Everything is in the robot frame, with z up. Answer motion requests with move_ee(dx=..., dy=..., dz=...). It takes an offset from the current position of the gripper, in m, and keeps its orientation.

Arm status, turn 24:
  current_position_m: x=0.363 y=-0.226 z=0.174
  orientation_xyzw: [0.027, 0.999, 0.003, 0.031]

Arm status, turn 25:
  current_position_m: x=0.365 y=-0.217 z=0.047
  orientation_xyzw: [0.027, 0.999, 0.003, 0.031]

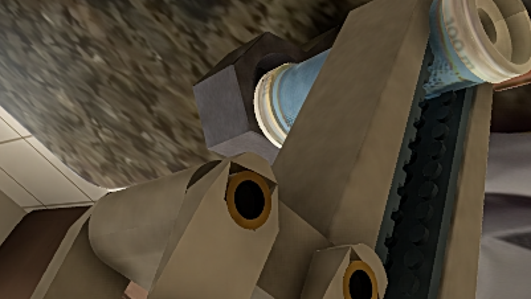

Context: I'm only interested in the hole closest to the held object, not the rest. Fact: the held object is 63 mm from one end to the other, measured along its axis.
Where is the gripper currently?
x=0.365 y=-0.217 z=0.047
